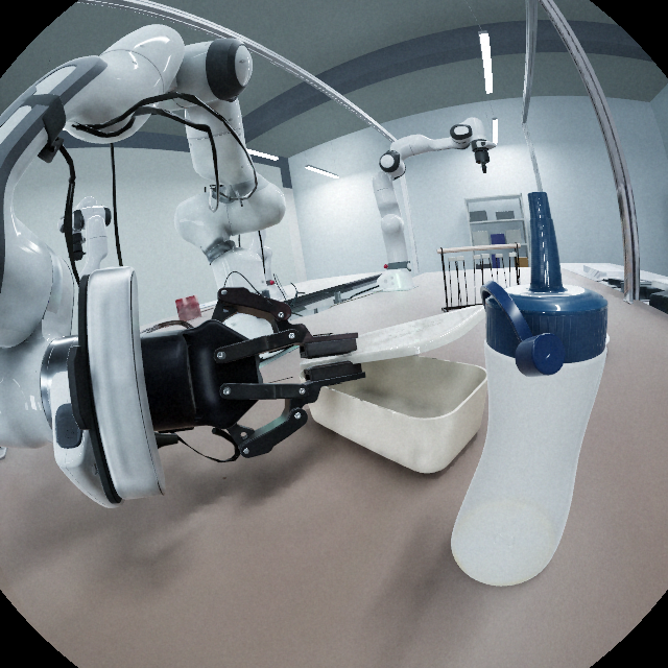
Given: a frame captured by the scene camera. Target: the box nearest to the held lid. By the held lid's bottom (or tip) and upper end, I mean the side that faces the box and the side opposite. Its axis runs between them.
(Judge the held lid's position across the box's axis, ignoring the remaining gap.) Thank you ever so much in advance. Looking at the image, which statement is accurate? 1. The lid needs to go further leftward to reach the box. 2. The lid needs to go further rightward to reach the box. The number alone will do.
1

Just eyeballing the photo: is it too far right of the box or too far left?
It's too far right.

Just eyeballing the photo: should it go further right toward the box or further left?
It should go further left.

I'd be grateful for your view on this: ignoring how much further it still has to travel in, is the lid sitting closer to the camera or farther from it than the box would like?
farther

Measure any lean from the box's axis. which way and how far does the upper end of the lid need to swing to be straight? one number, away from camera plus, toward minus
-8°

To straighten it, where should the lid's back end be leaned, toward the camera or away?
It should be leaned toward the camera.

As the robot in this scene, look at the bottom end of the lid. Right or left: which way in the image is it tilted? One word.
right
